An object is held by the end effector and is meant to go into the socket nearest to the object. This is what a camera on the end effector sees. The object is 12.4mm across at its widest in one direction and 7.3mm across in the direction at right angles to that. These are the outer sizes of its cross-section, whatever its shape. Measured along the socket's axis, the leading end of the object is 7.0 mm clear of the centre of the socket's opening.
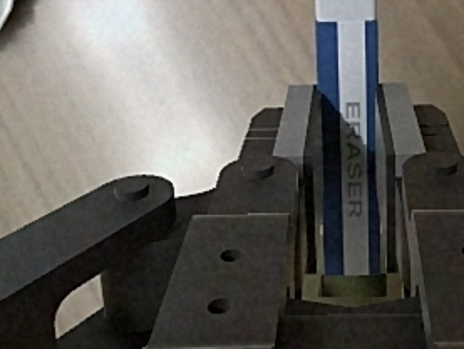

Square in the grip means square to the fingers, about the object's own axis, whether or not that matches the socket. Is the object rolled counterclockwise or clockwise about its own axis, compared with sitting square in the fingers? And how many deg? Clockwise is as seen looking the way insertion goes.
counterclockwise, 1°

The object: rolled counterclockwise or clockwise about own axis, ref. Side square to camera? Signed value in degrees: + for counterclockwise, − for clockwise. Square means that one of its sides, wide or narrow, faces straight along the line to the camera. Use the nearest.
1

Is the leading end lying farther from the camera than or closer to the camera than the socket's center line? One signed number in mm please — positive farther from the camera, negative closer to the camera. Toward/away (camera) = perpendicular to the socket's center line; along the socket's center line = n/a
-4.8

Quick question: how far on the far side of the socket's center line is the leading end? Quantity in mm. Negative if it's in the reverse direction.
-4.8

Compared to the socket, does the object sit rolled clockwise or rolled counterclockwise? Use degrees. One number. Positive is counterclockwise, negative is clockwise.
3

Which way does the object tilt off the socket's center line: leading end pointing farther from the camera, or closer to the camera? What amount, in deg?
farther, 7°

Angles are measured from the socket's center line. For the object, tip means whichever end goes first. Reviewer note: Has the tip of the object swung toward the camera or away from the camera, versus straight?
The tip has swung 7° away from the camera.
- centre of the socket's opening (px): (352, 285)
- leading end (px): (352, 266)
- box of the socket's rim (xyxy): [317, 273, 386, 297]
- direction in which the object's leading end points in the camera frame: [0.03, 0.96, 0.27]
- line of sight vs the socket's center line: 61°
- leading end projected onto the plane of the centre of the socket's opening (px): (353, 296)
